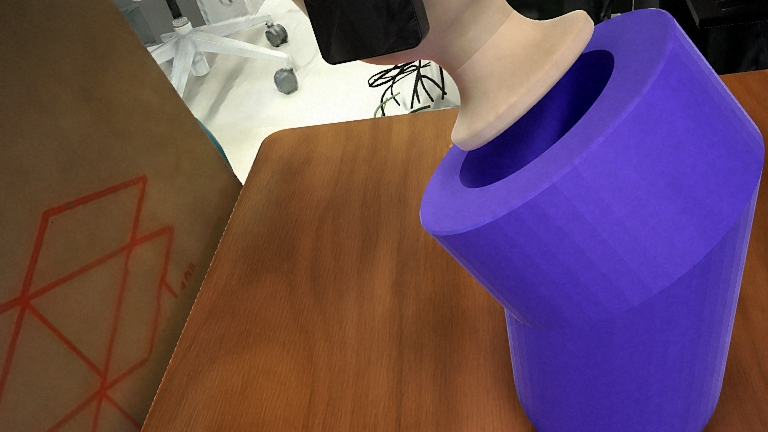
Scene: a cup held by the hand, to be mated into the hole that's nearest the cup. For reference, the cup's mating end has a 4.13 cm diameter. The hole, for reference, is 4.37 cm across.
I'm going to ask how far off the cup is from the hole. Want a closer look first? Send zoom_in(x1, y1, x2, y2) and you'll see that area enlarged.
zoom_in(400, 0, 690, 290)
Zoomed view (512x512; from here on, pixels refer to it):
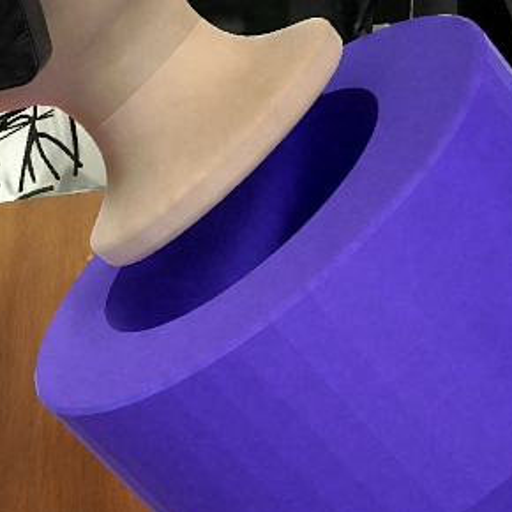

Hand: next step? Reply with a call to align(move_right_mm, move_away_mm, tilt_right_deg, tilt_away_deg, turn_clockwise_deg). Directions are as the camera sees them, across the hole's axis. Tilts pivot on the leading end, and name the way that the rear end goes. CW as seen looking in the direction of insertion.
align(-3.4, -5.9, 3, -6, 0)

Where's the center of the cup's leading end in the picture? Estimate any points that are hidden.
[223, 157]

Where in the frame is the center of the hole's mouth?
[232, 208]

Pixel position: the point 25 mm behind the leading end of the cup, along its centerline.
[90, 21]

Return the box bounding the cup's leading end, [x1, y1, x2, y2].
[111, 41, 347, 270]

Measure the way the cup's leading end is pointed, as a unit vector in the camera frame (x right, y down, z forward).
[0.72, 0.67, 0.16]

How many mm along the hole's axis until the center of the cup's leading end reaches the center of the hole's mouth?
4 mm

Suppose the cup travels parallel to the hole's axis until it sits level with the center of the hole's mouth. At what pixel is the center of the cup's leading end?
[243, 180]
